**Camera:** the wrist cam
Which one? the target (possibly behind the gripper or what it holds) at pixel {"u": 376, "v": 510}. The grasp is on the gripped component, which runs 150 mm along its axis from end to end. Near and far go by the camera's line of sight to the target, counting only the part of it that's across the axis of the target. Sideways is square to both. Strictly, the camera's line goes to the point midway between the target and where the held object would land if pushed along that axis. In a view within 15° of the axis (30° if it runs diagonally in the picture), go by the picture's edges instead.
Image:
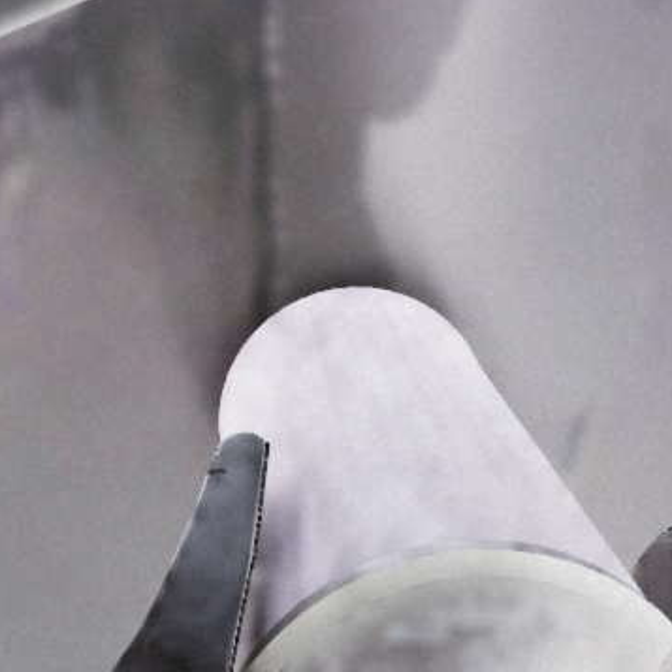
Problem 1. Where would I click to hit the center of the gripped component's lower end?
(354, 416)

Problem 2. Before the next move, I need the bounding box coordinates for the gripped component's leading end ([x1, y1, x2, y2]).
[220, 286, 484, 542]

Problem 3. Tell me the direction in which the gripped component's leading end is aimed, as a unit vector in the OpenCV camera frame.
[-0.09, -0.16, 0.98]

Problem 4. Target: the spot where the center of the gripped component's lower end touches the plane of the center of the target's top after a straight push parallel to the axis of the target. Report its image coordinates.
(350, 410)

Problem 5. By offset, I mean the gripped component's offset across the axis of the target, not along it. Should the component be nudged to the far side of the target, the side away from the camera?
Yes

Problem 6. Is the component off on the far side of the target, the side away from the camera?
No

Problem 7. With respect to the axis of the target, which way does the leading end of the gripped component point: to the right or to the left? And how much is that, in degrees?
right, 4 deg

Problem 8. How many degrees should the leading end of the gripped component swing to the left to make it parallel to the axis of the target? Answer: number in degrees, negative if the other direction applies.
+4

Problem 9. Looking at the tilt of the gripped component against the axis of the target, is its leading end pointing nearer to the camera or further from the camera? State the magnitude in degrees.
0 deg
